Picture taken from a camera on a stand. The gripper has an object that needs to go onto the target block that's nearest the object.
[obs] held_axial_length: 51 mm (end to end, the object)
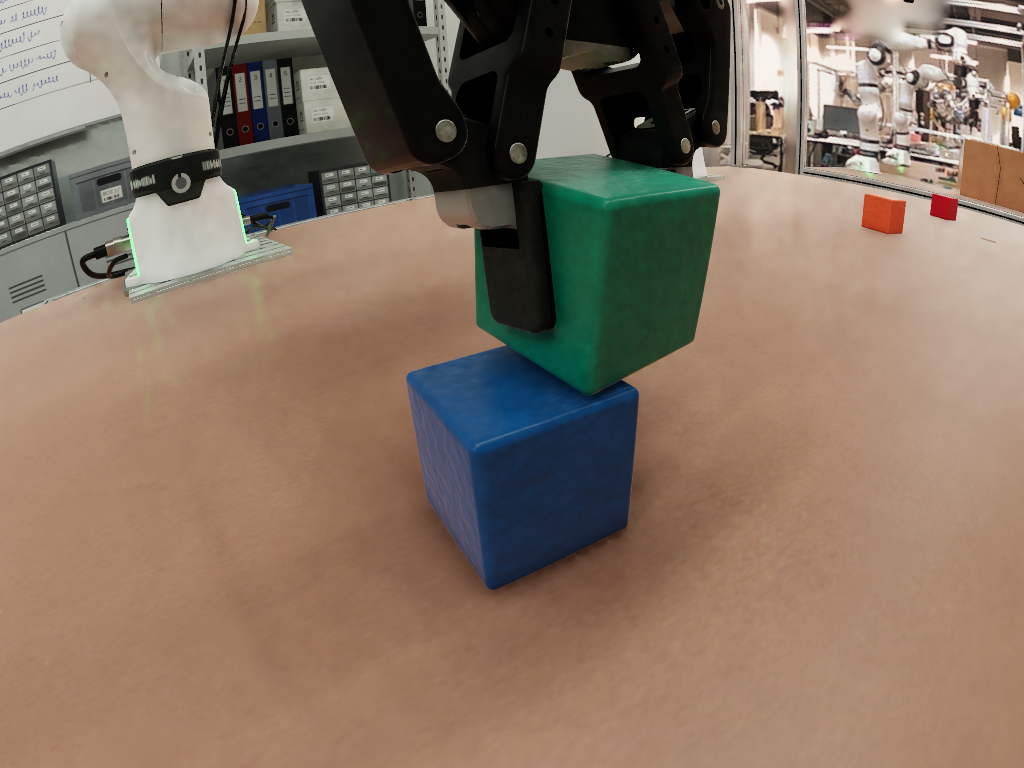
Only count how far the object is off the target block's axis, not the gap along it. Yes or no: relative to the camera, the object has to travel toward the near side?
Yes

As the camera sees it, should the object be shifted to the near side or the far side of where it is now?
the near side

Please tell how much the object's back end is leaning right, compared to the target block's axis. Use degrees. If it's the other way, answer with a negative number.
+4

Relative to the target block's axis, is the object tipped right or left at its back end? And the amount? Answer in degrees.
Right, 4°

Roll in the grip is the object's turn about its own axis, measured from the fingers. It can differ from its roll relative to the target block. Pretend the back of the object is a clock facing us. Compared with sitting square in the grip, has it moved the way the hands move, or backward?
It has moved backward, 3°.

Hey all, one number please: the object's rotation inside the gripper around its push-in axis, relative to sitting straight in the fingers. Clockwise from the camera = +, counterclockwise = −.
-3°

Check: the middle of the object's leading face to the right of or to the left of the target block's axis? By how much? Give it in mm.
Right, 21 mm

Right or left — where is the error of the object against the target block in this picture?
Right

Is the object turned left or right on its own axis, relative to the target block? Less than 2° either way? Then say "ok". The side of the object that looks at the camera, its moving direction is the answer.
Right

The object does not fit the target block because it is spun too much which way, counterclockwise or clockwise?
counterclockwise

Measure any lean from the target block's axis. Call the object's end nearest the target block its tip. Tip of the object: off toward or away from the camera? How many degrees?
Away, 6°

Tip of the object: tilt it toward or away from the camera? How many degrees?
Toward, 6°

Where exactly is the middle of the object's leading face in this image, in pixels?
x=585, y=335

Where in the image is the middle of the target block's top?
x=516, y=378

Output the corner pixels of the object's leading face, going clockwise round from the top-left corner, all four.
x=473, y=327, x=583, y=290, x=695, y=343, x=588, y=400

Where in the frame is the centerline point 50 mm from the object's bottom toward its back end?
x=599, y=173

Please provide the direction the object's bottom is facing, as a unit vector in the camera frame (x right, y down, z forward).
[-0.01, 0.83, 0.56]

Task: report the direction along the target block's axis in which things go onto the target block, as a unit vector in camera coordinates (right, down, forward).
[0.06, 0.89, 0.46]

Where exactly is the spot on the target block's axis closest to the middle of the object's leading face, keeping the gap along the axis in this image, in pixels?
x=515, y=365
